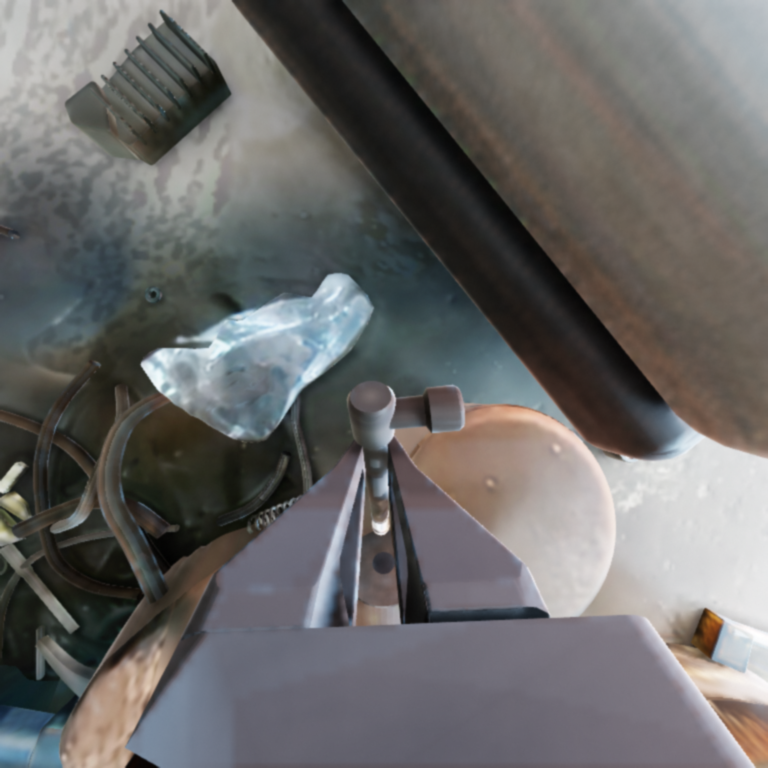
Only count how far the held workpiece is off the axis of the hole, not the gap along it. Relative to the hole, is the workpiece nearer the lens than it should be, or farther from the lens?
Farther

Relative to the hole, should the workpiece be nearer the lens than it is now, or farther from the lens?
Nearer

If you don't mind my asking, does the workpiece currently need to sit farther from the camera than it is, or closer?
closer

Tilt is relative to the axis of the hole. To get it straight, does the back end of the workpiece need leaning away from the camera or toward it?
Away from the camera

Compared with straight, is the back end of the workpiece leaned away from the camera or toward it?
Toward the camera
